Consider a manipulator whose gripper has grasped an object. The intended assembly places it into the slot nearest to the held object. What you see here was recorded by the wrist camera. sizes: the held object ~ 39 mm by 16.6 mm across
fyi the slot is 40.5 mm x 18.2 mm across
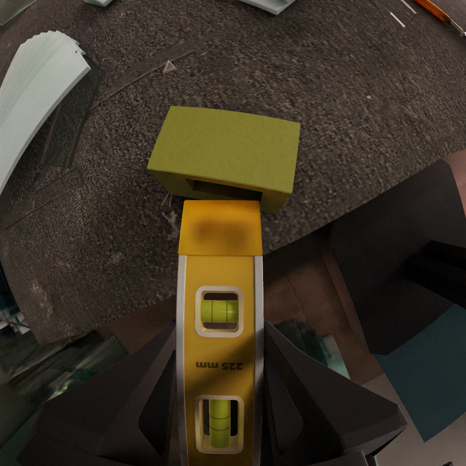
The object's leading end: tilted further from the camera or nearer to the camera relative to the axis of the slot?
Further
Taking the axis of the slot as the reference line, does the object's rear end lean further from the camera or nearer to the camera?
Nearer
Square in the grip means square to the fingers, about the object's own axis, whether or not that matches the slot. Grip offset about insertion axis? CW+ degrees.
-2°
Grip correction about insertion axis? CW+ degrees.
+2°
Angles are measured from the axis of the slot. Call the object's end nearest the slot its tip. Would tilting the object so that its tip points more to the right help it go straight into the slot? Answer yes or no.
yes
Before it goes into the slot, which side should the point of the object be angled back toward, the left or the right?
It should be angled back toward the right.
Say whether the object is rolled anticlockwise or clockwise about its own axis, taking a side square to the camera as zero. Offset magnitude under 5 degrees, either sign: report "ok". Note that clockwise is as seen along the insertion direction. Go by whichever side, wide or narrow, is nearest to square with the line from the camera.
ok
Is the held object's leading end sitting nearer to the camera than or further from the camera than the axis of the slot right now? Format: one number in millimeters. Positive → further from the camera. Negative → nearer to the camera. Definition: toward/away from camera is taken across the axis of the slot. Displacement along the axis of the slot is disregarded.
0
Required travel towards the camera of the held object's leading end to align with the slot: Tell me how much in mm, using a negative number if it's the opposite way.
0
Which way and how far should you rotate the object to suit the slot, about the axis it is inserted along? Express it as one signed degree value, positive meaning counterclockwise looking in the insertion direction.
+3°
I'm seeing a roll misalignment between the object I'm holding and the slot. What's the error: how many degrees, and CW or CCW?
3° CW
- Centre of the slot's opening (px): (224, 190)
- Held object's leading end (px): (221, 203)
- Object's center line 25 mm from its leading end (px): (220, 249)
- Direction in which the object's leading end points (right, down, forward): [0.00, -0.95, 0.31]
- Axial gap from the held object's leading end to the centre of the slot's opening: 7 mm
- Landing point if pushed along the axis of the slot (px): (224, 190)
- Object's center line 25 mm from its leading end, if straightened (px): (211, 249)
